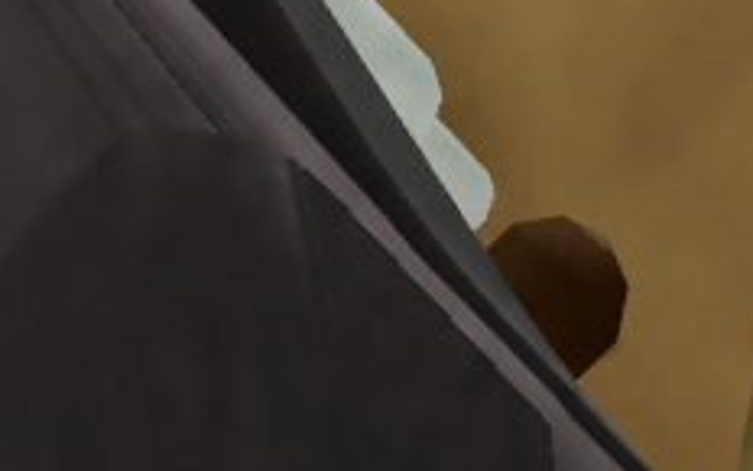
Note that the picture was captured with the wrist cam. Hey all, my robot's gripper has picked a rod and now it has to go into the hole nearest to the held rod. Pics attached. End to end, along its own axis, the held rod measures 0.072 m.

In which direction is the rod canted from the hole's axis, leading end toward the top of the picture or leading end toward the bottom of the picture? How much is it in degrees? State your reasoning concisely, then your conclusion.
Leading end at (463, 209)
10 mm back along its center line: (327, 68)
If it were straight, that would be at (353, 124)
The difference has a component of 65.2 px toward the top of the picture
At about 26.43 px/mm, that's 65.2 / 26.43 = 2.5 mm
Its rear end leans asin(2.5 / 10) = 14° that way, so its leading end points toward the bottom of the picture
Answer: down, 14°
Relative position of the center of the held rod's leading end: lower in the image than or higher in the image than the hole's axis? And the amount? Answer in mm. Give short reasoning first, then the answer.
Leading end at (463, 209), hole at (544, 301)
Gap along the axis ≈ 6.7 mm
Pushed straight in, it lands at (529, 260)
Its miss has a component of 42.6 px toward the top of the picture
Scale that way ≈ 24.95 px/mm
Offset = 42.6 / 24.95 = 1.7 mm
Answer: higher, 1.7 mm
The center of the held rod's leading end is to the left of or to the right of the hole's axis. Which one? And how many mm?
left, 0.5 mm
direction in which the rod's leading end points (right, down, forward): [0.54, 0.63, 0.56]
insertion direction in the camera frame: [0.46, 0.46, 0.76]
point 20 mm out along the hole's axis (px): (328, 138)
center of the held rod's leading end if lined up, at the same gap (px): (478, 251)
